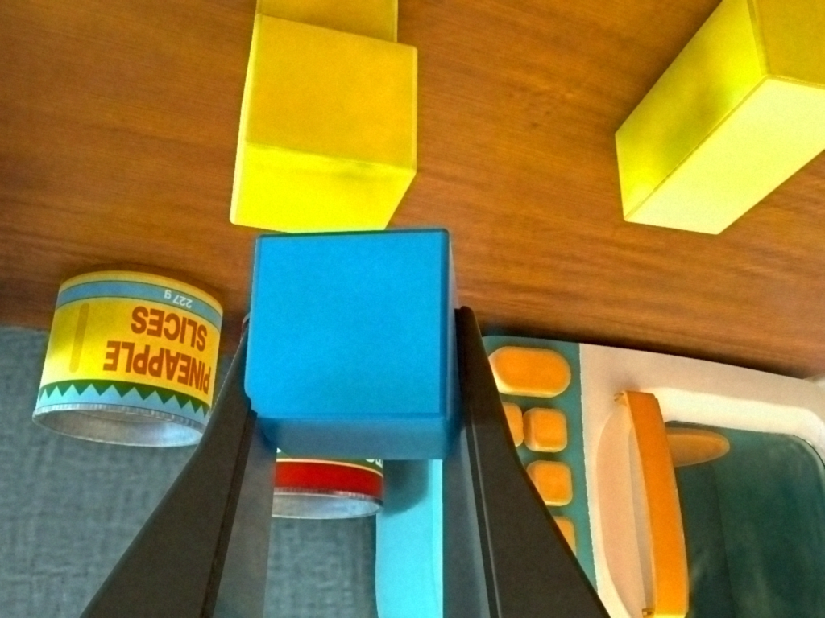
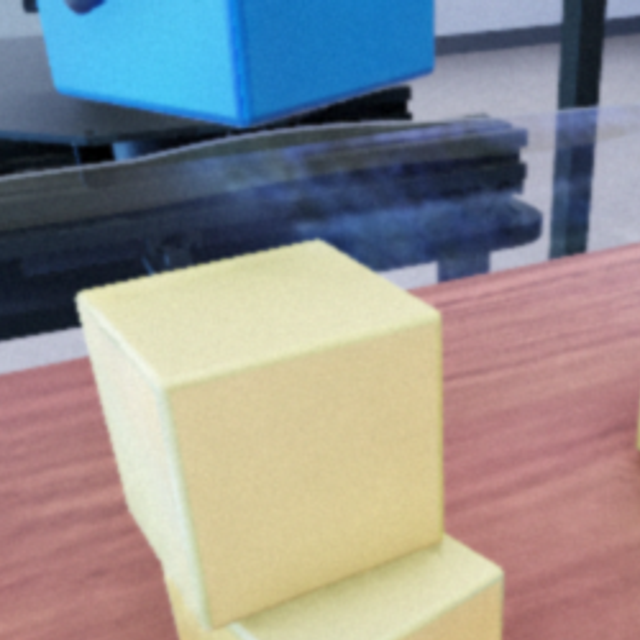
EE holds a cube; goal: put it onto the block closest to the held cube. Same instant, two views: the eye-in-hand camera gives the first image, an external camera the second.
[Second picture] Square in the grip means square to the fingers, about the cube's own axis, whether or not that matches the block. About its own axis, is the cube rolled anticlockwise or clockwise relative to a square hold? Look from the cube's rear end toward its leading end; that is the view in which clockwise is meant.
Anticlockwise

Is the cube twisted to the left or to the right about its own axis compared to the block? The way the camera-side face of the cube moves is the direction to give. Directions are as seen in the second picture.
Right

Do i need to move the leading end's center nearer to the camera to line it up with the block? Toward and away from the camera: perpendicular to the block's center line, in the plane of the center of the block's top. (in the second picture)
Yes

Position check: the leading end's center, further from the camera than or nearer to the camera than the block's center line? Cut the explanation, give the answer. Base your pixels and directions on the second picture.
Further

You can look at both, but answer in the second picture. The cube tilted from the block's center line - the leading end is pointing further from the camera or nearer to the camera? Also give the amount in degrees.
1.6° further

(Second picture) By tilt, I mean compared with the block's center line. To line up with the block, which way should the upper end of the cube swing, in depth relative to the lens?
Away from the lens
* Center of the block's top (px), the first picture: (316, 201)
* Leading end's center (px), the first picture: (365, 268)
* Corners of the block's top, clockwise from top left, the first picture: (239, 142), (418, 173), (378, 248), (227, 226)
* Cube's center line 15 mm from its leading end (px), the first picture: (361, 353)
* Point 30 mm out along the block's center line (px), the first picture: (305, 351)
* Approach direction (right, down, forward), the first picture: [0.02, -0.92, 0.40]
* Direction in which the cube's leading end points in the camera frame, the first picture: [0.02, -0.93, 0.37]
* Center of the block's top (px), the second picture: (252, 299)
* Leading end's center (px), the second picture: (249, 85)
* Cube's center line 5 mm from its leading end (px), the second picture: (243, 32)
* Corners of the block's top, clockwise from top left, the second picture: (69, 289), (320, 236), (450, 309), (155, 389)
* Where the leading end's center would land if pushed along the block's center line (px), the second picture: (270, 254)
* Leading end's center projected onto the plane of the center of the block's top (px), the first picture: (370, 174)

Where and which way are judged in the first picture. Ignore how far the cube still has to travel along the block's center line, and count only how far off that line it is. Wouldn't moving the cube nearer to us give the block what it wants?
No

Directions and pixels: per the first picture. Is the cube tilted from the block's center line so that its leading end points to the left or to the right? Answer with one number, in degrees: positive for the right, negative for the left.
0.2
